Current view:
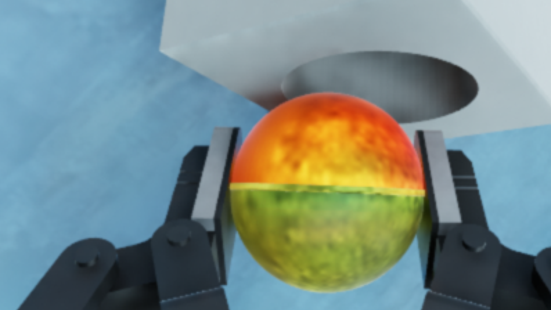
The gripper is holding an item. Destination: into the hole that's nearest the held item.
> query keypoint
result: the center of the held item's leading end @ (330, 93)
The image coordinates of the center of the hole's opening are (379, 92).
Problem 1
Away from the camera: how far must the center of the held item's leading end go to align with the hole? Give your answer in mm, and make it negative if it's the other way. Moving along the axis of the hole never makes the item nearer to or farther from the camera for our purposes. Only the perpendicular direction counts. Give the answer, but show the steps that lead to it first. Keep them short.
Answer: Leading end at (330, 93), hole at (379, 92)
Gap along the axis ≈ 1.9 mm
Pushed straight in, it lands at (331, 86)
Its miss has a component of 4.3 px towards the camera
Scale that way ≈ 1.44 px/mm
Offset = 4.3 / 1.44 = 3.0 mm
So: 3.0

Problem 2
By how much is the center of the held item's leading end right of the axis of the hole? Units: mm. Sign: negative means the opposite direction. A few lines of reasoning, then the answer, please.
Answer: Leading end at (330, 93), hole at (379, 92)
Gap along the axis ≈ 1.9 mm
Pushed straight in, it lands at (331, 86)
Its miss has a component of 48.1 px left
Scale that way ≈ 3.85 px/mm
Offset = 48.1 / 3.85 = 12.5 mm
So: -12.5

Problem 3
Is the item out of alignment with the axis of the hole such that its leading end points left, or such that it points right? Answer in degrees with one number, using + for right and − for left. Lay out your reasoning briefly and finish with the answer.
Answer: Leading end at (330, 93)
30 mm back along its center line: (326, 212)
If it were straight, that would be at (326, 209)
The difference has a component of 0.8 px left
At about 4.06 px/mm, that's 0.8 / 4.06 = 0.2 mm
Its back end leans asin(0.2 / 30) = 0° that way
So: 0

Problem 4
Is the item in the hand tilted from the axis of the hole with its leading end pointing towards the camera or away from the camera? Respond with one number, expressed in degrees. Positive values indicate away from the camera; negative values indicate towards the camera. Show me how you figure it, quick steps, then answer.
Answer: If it were straight, the item would be seen about 68° from end-on
It's seen about 82° from end-on
Its back end leans 82 - 68 = 14° away from the camera, so its leading end points towards the camera
So: -14

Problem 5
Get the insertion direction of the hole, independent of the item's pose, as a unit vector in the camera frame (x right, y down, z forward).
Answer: [0.04, -0.92, 0.39]

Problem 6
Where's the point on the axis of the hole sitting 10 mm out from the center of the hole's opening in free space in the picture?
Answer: (378, 128)

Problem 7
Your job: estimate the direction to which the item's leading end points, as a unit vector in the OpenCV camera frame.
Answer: [0.04, -0.99, 0.16]
